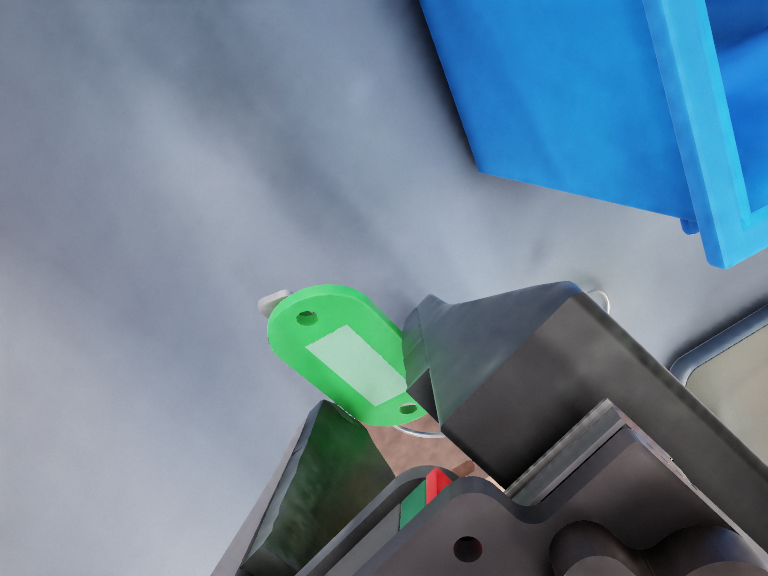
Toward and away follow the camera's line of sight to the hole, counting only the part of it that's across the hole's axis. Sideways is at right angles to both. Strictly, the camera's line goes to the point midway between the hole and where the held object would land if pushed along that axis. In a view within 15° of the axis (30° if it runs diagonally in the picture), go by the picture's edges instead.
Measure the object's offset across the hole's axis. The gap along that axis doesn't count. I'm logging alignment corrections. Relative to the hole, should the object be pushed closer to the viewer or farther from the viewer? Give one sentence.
It should be pushed farther from the viewer.
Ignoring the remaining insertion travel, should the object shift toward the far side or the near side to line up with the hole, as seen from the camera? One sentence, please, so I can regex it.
It should shift toward the far side.
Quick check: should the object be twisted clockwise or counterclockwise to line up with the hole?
counterclockwise
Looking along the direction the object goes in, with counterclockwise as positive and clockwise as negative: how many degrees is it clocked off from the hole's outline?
-24°
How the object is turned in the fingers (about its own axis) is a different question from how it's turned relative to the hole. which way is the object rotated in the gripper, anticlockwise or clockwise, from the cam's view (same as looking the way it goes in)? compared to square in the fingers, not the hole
clockwise
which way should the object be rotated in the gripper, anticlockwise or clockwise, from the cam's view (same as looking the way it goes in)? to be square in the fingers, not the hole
anticlockwise
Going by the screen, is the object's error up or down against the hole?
The error is up on the screen.
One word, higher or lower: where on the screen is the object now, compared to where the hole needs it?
higher
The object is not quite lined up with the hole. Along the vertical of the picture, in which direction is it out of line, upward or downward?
Upward
